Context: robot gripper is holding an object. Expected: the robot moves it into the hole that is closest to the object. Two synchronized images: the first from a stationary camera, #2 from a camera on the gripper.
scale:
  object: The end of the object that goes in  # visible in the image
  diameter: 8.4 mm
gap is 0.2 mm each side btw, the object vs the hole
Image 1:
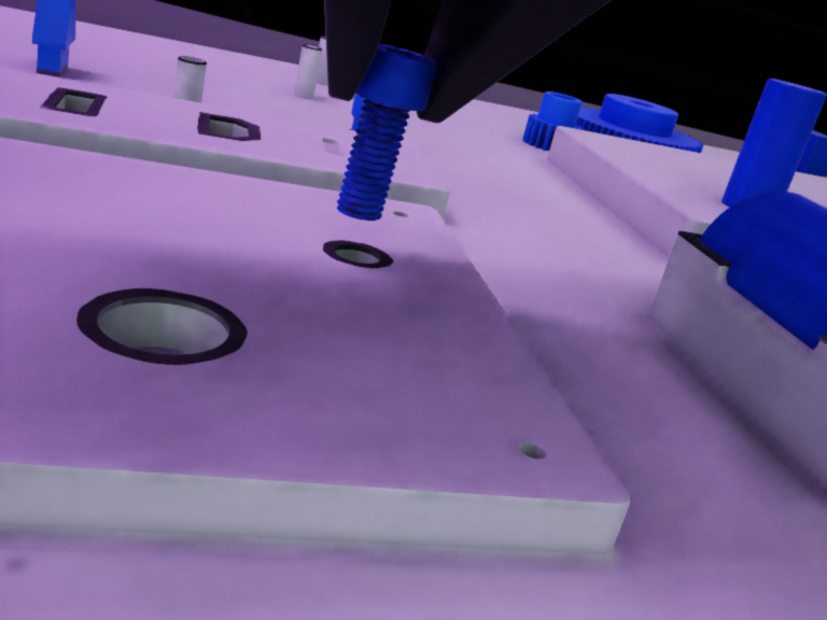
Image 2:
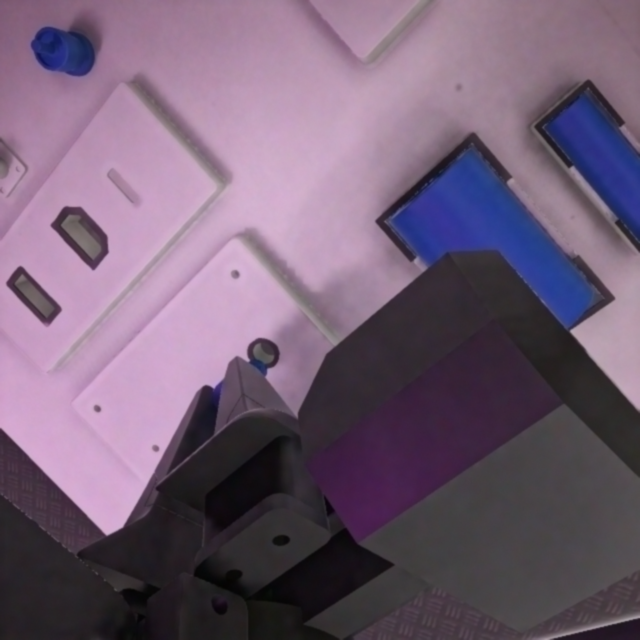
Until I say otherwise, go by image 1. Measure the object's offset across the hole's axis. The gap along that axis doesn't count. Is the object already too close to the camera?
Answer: Yes
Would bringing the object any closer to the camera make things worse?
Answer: Yes
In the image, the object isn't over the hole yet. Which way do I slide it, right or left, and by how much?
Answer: Right, 1 mm
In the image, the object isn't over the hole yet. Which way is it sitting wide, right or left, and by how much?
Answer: Left, 1 mm
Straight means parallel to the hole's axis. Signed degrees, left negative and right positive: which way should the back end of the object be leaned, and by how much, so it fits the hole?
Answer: -1.6°
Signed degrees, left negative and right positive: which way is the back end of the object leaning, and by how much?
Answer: +1.6°
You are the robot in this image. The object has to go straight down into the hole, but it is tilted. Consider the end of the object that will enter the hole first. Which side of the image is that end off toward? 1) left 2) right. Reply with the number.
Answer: 1
